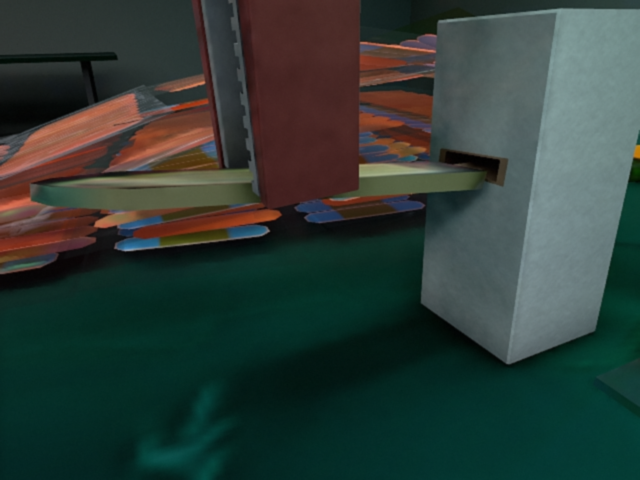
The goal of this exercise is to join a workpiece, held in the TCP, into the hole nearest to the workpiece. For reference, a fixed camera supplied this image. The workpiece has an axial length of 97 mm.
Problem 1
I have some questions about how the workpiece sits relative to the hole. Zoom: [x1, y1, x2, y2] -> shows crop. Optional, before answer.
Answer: [320, 80, 520, 280]
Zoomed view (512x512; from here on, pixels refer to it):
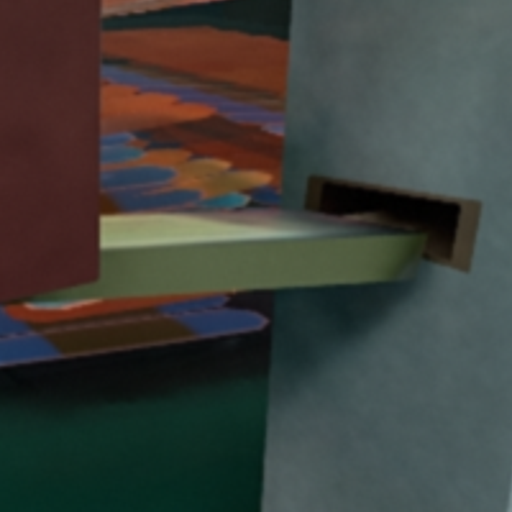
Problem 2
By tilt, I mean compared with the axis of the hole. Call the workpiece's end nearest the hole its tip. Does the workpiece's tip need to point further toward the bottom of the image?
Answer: No
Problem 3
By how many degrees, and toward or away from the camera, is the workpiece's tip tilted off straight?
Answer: 2 degrees, away from the camera.
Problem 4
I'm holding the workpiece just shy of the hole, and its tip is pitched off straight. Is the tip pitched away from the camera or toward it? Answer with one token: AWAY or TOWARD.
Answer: AWAY
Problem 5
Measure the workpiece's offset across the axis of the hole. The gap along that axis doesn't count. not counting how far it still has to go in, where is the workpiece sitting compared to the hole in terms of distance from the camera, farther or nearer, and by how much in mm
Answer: farther, 2.3 mm
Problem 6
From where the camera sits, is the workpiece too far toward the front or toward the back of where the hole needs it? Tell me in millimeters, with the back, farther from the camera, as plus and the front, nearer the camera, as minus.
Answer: +2.3 mm
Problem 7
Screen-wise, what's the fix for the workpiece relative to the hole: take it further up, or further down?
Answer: Take it further up on the screen.
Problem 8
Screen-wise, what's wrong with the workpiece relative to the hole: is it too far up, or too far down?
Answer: It's too far down on the screen.
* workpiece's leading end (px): (358, 237)
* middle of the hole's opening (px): (383, 213)
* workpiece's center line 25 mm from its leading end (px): (151, 246)
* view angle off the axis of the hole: 48 deg
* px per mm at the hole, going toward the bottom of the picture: 10.1
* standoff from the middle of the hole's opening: 1.5 mm
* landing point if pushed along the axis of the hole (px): (370, 235)
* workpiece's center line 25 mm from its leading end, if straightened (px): (149, 272)
